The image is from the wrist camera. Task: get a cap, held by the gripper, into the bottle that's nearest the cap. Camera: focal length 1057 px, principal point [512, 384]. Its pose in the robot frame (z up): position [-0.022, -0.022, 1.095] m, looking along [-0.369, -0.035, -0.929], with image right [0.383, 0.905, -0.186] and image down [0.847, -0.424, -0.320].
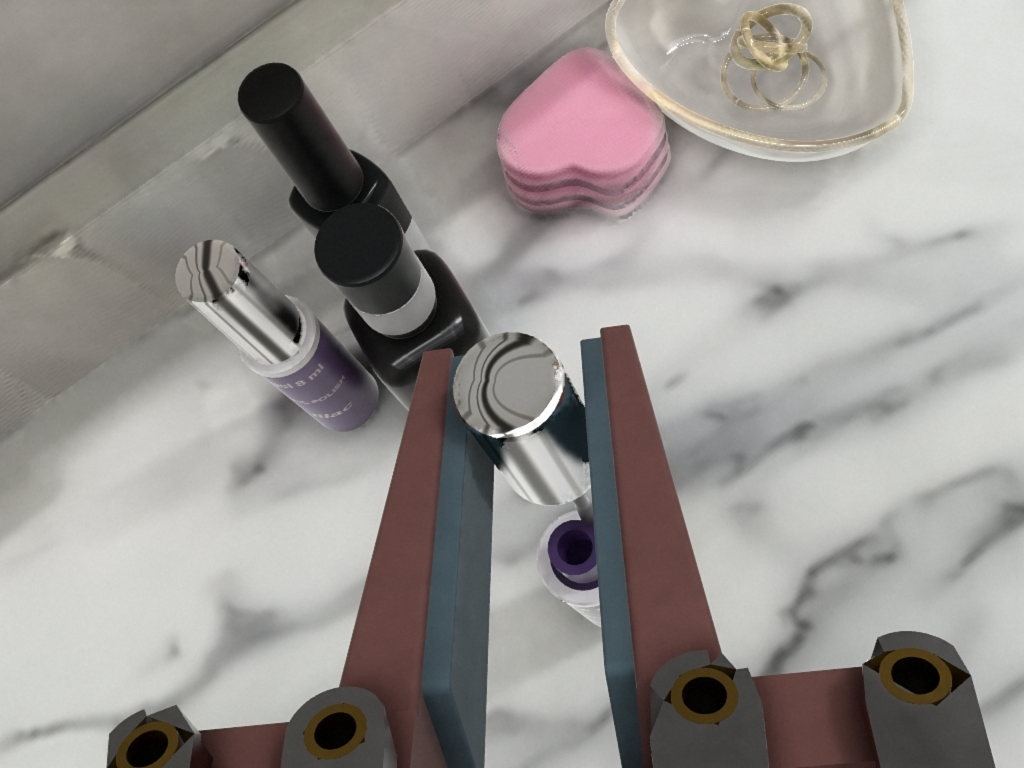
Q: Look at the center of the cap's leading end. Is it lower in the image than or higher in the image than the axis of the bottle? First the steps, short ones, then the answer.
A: Bottom at [591, 517], bottle at [575, 547]
Gap along the axis ≈ 0.7 mm
Pushed straight in, it lands at [591, 517]
Its miss has a component of 29.0 px up in the image
Scale that way ≈ 4.95 px/mm
Offset = 29.0 / 4.95 = 5.9 mm
Final answer: higher
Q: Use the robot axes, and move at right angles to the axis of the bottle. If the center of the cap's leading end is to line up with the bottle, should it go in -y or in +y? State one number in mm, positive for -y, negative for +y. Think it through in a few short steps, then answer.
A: Move right ≈ -3.4 mm, along [0.39, 0.92, 0.00]
Move down in the image ≈ 5.9 mm, along [0.92, -0.39, 0.00]
y: -3.4 × 0.92 + 5.9 × -0.39 = -5.4 mm
Final answer: 5.4
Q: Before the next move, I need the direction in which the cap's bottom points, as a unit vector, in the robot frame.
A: [0.01, 0.01, -1.00]
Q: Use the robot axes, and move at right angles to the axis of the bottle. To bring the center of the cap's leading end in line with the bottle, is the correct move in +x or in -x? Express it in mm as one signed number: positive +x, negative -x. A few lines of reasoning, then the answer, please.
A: Move right ≈ -3.4 mm, along [0.39, 0.92, 0.00]
Move down in the image ≈ 5.9 mm, along [0.92, -0.39, 0.00]
x: -3.4 × 0.39 + 5.9 × 0.92 = 4.1 mm
Final answer: 4.1
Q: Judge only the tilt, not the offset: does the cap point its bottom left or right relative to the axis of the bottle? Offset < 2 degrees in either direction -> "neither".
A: neither
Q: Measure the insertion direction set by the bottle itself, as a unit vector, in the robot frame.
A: [0.00, 0.00, -1.00]
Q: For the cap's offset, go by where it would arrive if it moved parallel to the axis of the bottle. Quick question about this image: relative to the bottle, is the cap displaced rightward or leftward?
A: It's displaced rightward.
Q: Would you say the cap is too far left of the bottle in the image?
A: No
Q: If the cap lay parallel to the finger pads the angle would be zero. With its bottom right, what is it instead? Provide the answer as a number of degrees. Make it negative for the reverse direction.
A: 3
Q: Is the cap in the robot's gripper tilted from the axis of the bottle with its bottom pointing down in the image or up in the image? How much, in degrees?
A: 0 degrees
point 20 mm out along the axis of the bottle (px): [560, 527]
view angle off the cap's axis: 14 degrees
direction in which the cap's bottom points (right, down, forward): [0.20, 0.32, 0.93]
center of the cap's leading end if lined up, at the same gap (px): [574, 546]
